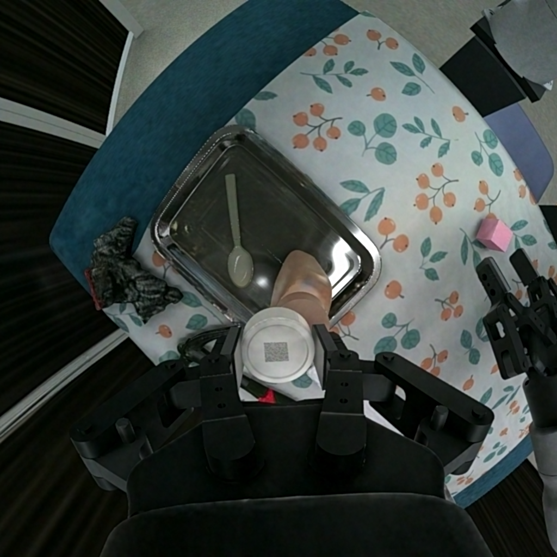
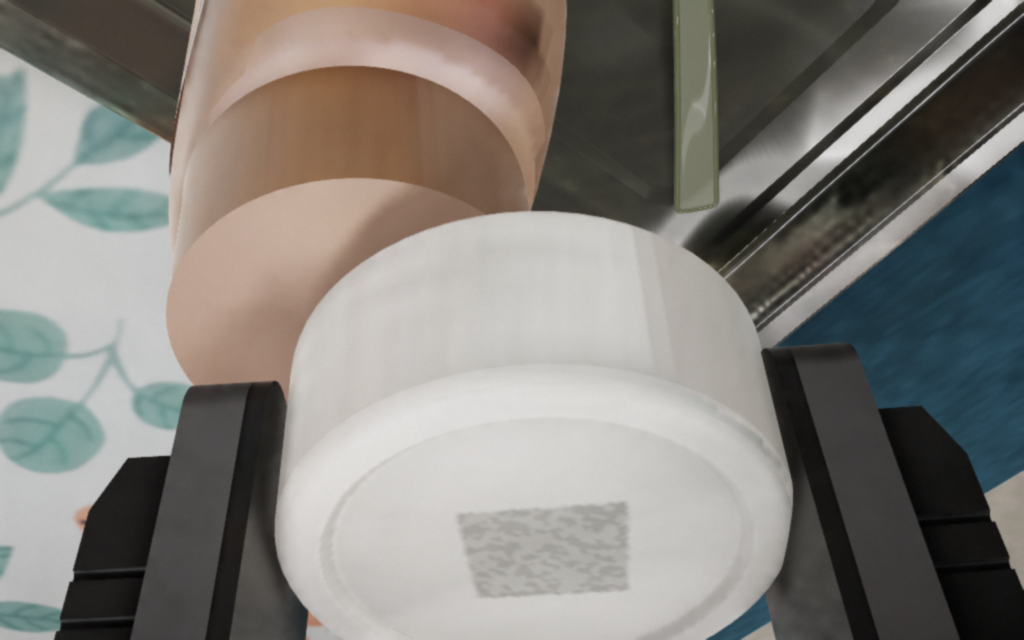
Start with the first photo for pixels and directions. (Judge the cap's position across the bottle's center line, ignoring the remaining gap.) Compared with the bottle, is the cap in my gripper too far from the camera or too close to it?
It's too far from the camera.
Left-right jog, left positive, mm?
-15.2 mm
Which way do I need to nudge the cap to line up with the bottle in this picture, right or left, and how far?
Right, 15.2 mm
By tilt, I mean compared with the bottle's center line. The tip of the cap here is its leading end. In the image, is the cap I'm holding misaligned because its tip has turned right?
No
